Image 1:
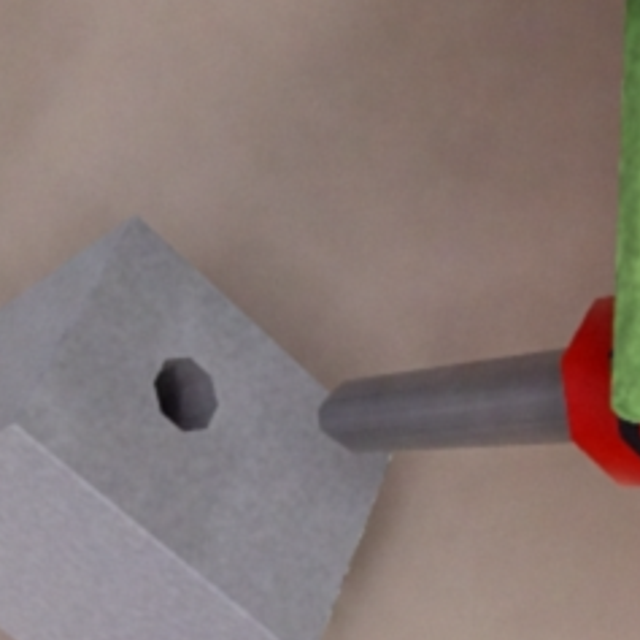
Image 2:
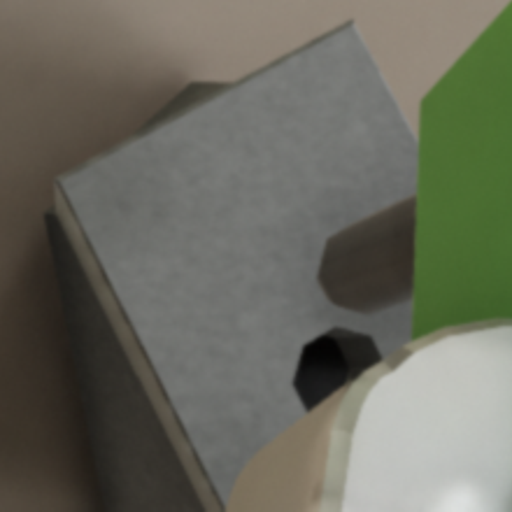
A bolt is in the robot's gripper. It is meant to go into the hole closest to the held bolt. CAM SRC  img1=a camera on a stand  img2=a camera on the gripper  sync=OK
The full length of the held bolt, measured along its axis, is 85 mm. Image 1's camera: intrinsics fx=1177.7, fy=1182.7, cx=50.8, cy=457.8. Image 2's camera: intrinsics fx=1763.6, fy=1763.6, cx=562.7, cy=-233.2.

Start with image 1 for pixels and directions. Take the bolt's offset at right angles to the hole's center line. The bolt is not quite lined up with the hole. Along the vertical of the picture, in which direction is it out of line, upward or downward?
Downward
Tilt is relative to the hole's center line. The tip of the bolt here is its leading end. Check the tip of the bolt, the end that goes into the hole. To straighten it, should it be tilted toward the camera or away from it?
Toward the camera
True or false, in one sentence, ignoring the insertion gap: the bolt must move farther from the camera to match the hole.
False, it must not move farther from the camera.
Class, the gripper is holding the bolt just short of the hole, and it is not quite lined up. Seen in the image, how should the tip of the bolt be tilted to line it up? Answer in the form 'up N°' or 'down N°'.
down 8°
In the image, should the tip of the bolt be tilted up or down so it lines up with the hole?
down
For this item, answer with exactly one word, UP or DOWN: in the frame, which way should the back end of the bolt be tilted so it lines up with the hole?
UP
